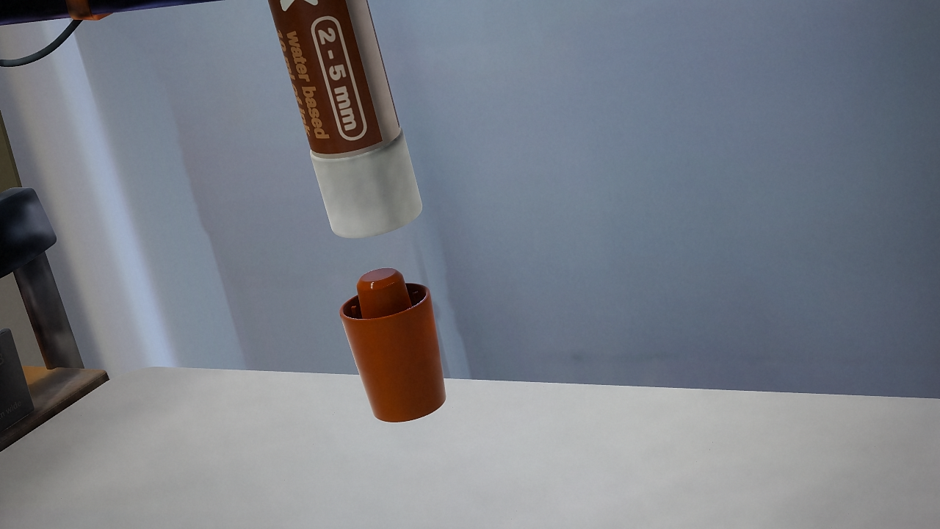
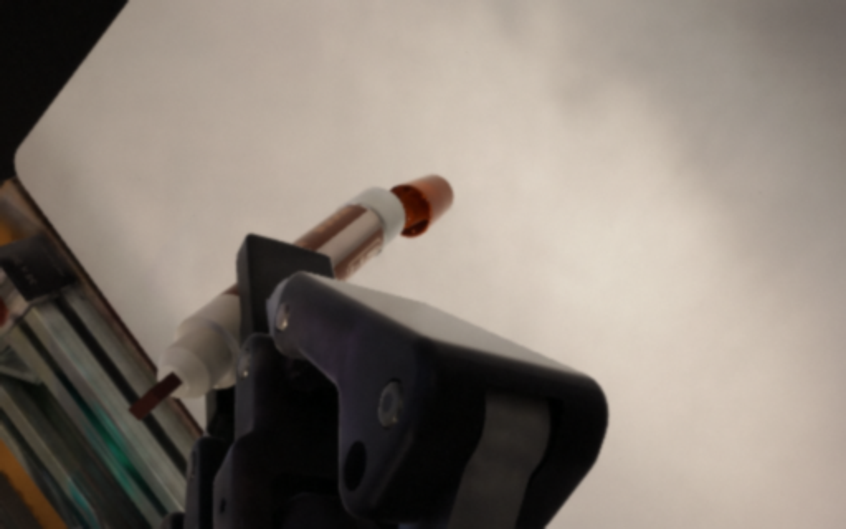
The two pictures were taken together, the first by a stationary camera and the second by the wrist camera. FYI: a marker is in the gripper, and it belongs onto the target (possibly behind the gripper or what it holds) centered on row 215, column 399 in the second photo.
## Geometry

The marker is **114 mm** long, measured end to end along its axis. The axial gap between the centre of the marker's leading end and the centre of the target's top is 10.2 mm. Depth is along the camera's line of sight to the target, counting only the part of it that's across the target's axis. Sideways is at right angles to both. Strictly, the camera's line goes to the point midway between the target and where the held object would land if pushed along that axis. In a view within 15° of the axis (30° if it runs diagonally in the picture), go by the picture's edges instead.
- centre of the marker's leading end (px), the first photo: (377, 218)
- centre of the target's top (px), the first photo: (378, 274)
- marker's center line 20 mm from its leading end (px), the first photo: (351, 121)
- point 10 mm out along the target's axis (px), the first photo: (366, 226)
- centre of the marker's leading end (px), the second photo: (378, 214)
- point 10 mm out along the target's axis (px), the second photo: (385, 224)
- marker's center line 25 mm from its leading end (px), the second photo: (344, 242)
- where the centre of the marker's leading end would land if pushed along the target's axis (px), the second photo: (393, 206)
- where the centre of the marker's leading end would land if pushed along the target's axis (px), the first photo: (389, 267)

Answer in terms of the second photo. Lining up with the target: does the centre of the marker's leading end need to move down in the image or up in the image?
down

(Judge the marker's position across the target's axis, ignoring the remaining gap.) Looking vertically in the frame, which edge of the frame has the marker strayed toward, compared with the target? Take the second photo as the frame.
The top edge

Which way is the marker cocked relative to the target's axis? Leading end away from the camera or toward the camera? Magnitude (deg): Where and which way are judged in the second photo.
2 deg away

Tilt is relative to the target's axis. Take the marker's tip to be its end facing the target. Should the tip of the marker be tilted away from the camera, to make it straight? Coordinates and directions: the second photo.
No

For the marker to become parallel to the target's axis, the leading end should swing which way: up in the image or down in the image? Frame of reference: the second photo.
down

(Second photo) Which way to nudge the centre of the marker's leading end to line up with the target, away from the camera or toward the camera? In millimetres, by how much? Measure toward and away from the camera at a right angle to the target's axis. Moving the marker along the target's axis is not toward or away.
0 mm

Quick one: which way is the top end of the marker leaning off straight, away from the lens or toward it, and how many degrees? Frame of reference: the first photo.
Toward the lens, 5°
